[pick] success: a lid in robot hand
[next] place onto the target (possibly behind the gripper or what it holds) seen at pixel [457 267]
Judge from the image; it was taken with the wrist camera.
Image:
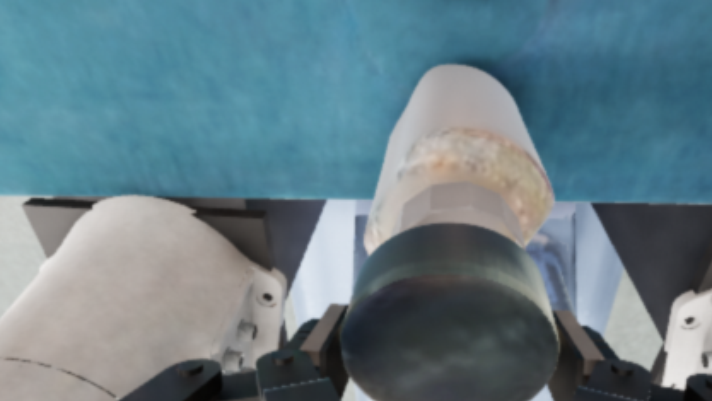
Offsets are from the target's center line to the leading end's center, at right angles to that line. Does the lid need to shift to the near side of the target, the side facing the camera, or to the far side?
far
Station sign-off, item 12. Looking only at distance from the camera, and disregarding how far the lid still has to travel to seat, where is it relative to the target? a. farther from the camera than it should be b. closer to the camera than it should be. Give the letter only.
b
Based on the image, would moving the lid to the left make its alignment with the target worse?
Yes
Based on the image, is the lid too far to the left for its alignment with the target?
Yes
